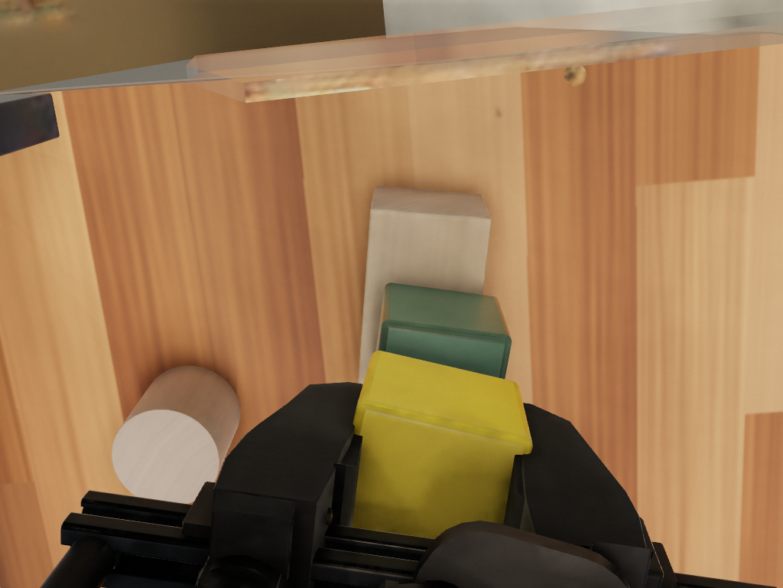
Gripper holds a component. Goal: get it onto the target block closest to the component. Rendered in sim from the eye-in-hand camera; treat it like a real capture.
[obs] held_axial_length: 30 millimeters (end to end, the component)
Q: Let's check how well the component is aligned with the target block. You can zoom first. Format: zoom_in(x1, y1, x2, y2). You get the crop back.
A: zoom_in(220, 240, 560, 580)
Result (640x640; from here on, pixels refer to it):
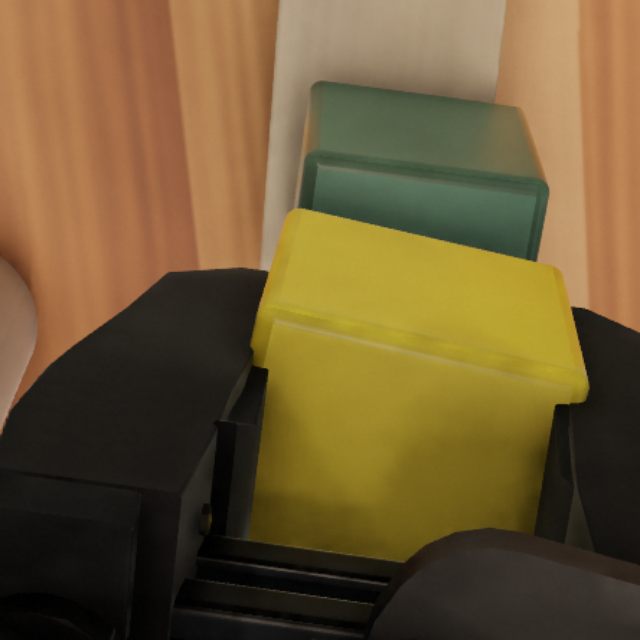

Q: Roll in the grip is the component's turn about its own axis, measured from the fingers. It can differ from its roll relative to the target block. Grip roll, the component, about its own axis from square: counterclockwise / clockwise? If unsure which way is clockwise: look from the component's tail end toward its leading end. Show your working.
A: Across its leading end, its midline runs from [260, 328] to [532, 390]
Square in the fingers, that would run from [258, 340] to [535, 378]
So it's rolled about 6° clockwise
=> Clockwise

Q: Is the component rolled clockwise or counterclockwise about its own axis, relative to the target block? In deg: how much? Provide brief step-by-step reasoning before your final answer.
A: Across its leading end, its midline runs from [260, 328] to [532, 390]
Matched to the target block, that would run from [258, 338] to [535, 380]
So it's rolled about 5° clockwise
=> Clockwise, 5 deg

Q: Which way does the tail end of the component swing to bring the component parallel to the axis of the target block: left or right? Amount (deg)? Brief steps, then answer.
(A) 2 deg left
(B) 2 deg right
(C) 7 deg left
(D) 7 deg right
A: Leading end at [396, 359]
30 mm back along its center line: [389, 487]
If it were straight, that would be at [405, 513]
The difference has a component of 14.1 px left
At about 11.69 px/mm, that's 14.1 / 11.69 = 1.2 mm
Its tail end leans asin(1.2 / 30) = 2° that way, so its leading end points right
=> B

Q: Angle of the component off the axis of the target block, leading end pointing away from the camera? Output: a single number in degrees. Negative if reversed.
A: 5

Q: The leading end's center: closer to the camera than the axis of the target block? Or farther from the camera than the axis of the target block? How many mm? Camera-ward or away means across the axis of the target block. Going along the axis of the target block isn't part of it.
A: Closer, 0.3 mm
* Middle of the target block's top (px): [410, 284]
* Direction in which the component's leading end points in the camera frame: [0.06, -0.22, 0.97]
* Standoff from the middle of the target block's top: 19.7 mm
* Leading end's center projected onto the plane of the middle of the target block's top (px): [392, 283]
